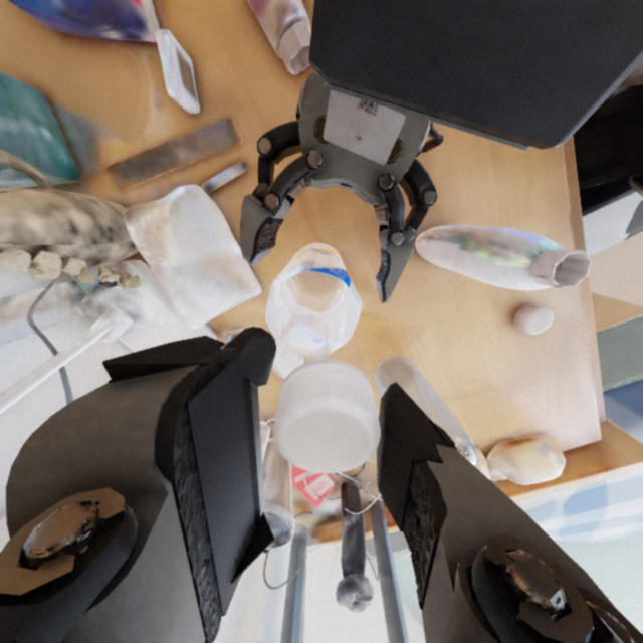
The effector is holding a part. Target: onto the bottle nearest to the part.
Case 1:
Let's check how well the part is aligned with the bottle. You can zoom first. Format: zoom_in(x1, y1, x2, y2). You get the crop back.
zoom_in(190, 220, 400, 430)
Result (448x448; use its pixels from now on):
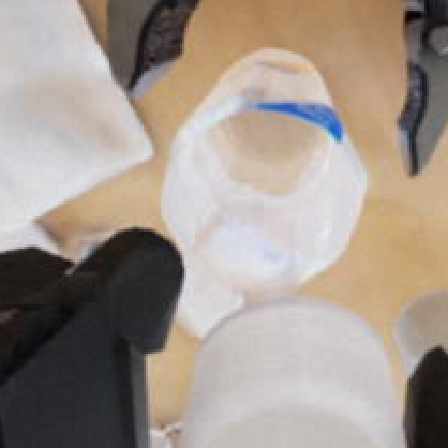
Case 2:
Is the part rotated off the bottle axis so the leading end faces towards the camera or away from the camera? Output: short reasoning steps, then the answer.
If it were straight, the part would be seen about 39° from end-on
It's seen about 43° from end-on
Its back end leans 43 - 39 = 4° away from the camera, so its leading end points towards the camera
Final answer: towards
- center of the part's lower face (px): (291, 374)
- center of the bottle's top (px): (244, 270)
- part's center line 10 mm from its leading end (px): (291, 427)
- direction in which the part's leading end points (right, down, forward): [0.02, -0.44, 0.90]
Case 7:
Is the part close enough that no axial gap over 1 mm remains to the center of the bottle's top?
no
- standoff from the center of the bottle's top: 34.5 mm
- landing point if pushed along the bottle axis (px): (289, 269)
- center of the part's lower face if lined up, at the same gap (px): (228, 375)
